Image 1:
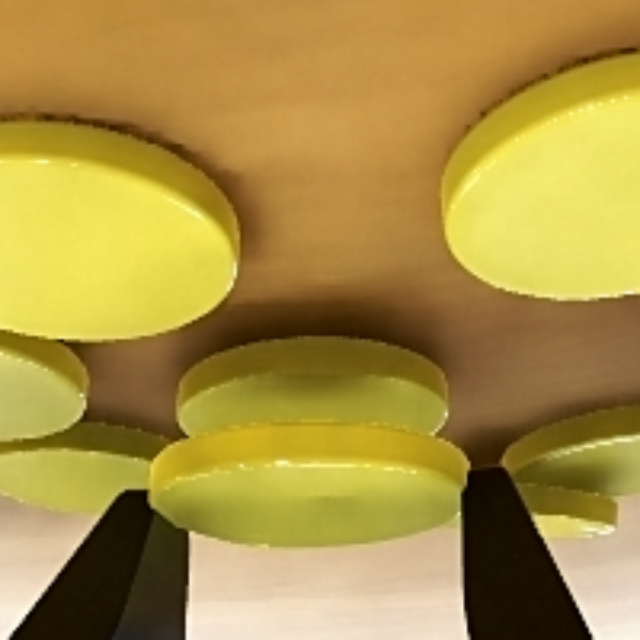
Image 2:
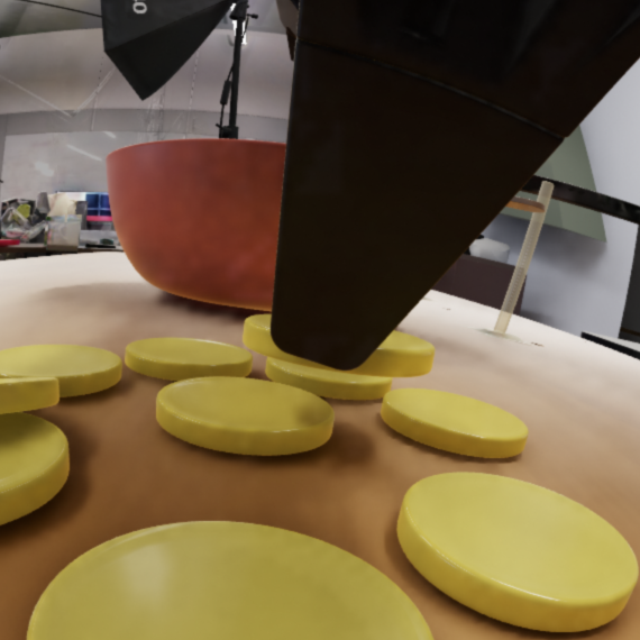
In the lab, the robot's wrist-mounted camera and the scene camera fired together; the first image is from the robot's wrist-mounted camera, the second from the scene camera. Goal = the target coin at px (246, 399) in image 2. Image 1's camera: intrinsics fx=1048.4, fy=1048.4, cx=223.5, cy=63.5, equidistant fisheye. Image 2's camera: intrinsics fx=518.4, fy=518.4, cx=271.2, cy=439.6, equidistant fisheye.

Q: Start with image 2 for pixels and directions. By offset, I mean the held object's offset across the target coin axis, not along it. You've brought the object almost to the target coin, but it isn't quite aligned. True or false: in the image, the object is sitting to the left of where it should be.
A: False
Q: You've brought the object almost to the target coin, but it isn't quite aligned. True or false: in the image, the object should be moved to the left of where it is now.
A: True
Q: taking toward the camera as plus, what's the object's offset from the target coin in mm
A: +2 mm
